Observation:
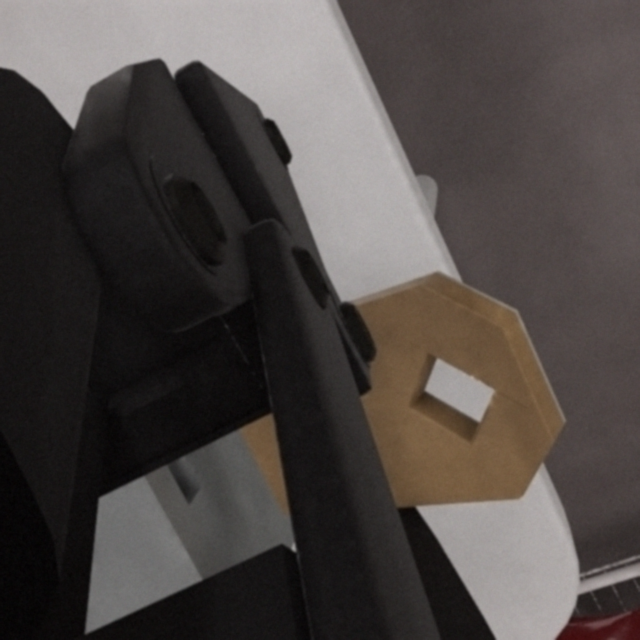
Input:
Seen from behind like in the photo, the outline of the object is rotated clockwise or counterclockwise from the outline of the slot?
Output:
clockwise

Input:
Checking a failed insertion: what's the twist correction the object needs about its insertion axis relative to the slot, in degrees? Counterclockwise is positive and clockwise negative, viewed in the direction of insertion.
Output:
2°

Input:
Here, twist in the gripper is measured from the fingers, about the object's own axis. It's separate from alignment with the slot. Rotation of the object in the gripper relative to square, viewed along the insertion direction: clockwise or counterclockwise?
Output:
Clockwise

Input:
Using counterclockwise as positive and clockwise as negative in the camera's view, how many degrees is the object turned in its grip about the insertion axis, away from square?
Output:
-2°

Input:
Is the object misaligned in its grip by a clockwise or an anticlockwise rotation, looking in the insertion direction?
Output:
Clockwise

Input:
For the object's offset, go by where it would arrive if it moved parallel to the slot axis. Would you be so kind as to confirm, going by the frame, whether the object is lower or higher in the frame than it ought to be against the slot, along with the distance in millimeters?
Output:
Lower, 8 mm

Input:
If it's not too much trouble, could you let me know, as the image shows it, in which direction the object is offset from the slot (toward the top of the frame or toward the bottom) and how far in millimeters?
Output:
Toward the bottom of the frame, 8 mm

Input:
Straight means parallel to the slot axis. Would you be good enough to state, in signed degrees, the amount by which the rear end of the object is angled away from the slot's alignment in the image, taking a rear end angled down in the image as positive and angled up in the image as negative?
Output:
+5°

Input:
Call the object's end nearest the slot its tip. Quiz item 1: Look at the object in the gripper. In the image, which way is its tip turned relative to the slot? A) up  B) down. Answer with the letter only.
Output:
A

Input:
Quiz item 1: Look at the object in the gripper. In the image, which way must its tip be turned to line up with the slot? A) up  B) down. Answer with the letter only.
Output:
B

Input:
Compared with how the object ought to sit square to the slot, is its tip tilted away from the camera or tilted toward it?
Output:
Away from the camera

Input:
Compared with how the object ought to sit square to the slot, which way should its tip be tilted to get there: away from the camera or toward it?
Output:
Toward it

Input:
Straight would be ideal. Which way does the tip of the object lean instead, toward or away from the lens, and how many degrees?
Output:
Away from the lens, 25°

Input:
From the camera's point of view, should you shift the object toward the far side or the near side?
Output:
The far side

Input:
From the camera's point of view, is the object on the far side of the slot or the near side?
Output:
The near side
